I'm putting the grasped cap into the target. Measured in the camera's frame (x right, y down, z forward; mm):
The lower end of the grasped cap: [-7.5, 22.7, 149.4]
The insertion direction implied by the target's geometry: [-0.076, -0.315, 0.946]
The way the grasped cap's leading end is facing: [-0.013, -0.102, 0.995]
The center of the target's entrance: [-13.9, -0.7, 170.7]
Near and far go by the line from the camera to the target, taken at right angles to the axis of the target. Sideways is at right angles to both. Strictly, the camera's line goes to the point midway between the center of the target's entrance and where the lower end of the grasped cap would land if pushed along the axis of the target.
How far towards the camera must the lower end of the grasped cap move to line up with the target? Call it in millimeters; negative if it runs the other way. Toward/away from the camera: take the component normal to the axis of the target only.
+16
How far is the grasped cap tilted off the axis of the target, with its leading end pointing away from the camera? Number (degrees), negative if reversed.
+13
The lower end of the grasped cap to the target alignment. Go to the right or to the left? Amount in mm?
4 mm left
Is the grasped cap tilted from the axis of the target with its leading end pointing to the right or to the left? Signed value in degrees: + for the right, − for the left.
+3
